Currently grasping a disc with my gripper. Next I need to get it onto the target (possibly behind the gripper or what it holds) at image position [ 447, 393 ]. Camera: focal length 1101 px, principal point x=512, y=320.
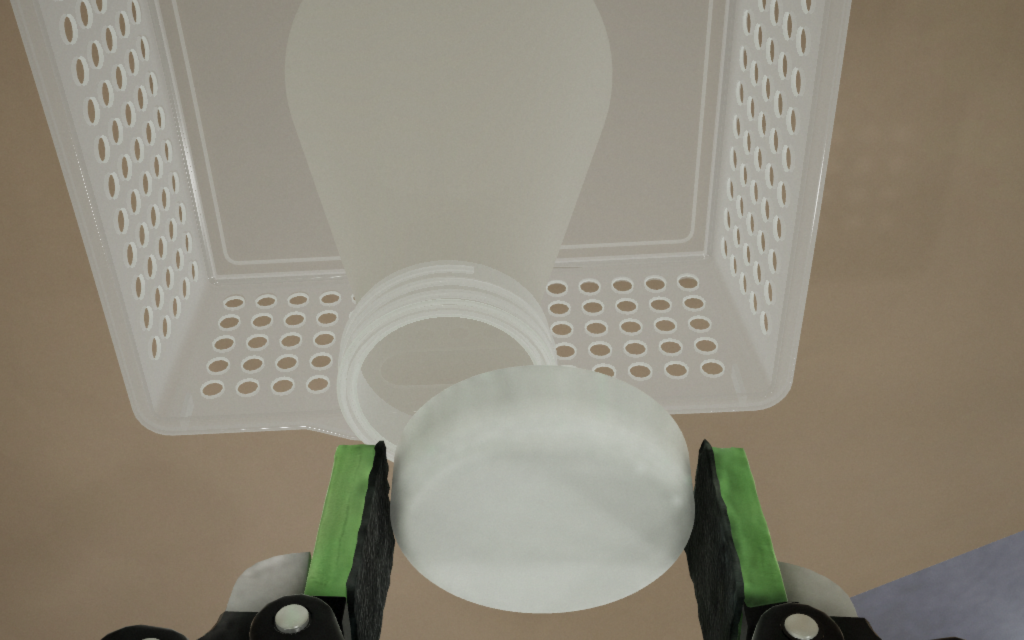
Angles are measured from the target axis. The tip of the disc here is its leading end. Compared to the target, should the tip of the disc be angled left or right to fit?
Left.
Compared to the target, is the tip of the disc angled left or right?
Right.
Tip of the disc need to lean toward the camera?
No
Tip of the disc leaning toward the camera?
Yes
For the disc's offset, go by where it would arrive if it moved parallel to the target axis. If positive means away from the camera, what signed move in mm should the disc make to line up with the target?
+5.2 mm
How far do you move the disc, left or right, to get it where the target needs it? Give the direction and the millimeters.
17.2 mm left
